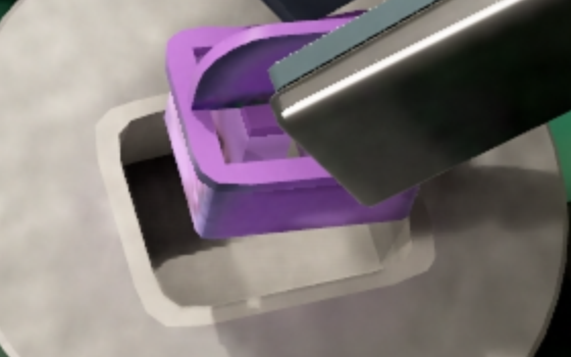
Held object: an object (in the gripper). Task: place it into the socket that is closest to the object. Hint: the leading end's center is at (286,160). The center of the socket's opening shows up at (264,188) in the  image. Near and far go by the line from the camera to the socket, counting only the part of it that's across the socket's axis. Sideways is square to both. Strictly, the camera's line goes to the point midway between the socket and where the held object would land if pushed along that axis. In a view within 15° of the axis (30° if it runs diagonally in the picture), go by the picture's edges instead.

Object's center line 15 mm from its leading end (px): (311,74)
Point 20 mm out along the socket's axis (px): (302,114)
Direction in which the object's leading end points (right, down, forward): [-0.19, 0.64, 0.74]
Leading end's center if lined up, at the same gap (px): (279,160)
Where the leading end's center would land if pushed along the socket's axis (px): (271,189)
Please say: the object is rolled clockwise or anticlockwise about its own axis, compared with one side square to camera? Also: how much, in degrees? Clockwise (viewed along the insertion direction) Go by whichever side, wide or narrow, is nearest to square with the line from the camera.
27° anticlockwise
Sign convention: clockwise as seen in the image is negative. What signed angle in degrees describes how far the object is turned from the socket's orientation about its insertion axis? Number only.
-5
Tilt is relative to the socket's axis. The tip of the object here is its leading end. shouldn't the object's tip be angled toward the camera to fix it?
no
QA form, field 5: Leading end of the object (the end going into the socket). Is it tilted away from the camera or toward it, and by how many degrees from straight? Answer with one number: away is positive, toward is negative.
-12°
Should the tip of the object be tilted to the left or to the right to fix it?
The tip should be tilted to the left.
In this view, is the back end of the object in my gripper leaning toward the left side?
Yes
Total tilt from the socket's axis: 14°
